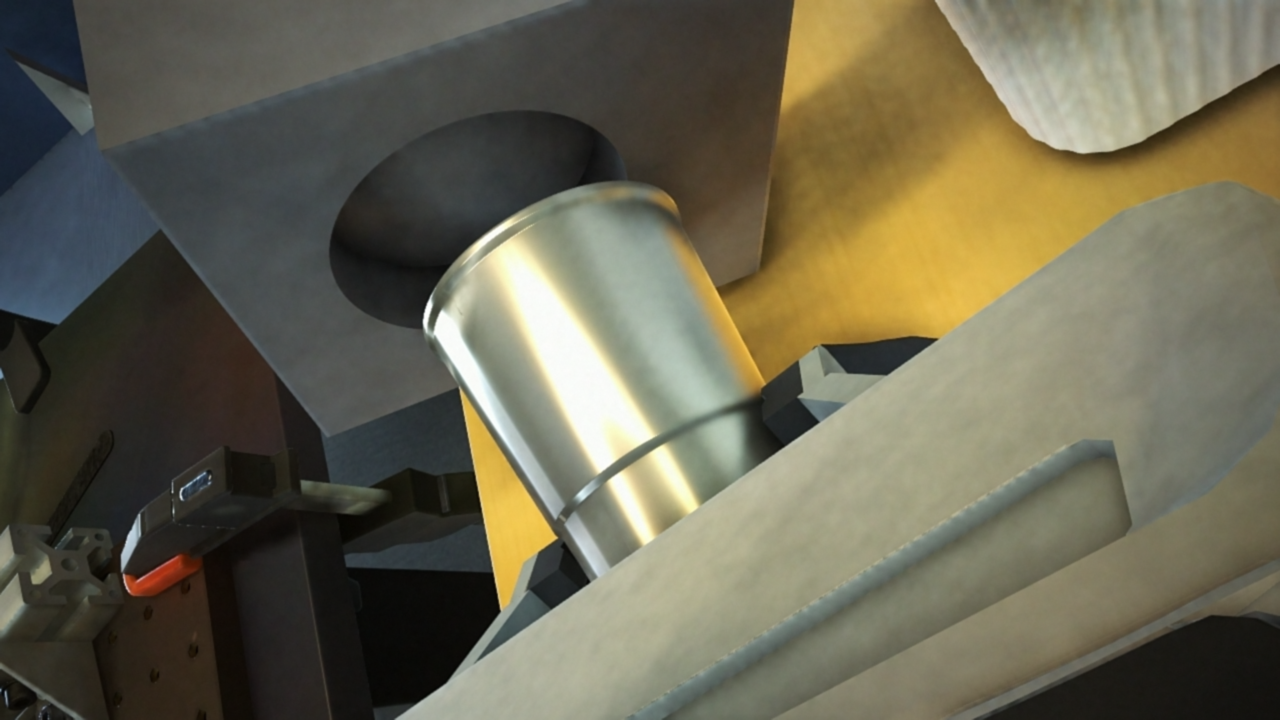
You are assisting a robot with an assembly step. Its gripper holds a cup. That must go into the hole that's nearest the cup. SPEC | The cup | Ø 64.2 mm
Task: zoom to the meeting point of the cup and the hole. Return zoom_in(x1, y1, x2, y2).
zoom_in(220, 20, 810, 610)
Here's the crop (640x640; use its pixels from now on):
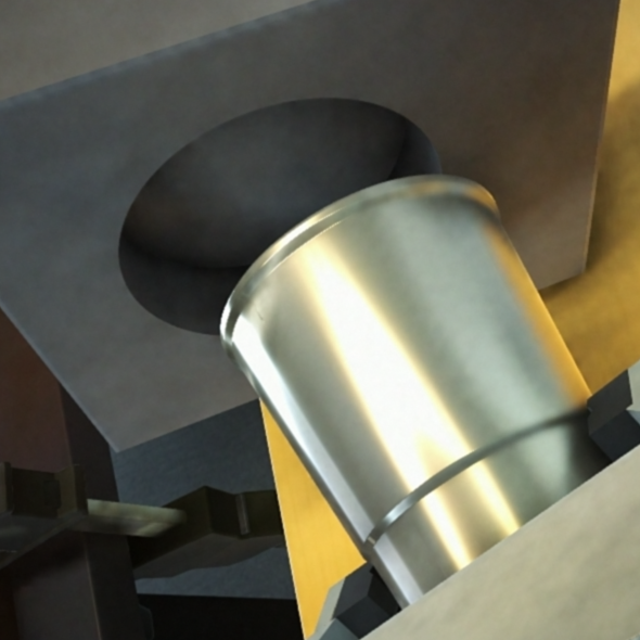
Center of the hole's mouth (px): [289, 230]
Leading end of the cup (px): [363, 281]
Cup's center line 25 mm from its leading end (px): [419, 376]
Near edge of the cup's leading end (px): [332, 200]
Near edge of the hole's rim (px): [233, 118]
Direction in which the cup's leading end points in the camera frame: [-0.48, -0.80, 0.37]
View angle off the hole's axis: 51°
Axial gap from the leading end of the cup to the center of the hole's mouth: 11.1 mm
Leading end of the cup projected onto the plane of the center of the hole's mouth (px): [345, 242]
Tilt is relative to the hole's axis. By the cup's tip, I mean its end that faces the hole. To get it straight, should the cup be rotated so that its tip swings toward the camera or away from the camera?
Away from the camera
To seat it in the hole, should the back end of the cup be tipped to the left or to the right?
left
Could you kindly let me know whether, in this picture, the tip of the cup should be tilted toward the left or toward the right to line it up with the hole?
The tip should be tilted toward the right.
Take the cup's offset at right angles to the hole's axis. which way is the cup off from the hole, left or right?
right
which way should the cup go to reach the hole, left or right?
left
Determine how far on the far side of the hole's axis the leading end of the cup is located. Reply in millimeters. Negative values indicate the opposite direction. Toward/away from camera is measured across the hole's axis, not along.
11.3
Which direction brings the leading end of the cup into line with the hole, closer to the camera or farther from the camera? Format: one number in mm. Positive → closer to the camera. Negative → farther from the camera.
11.3
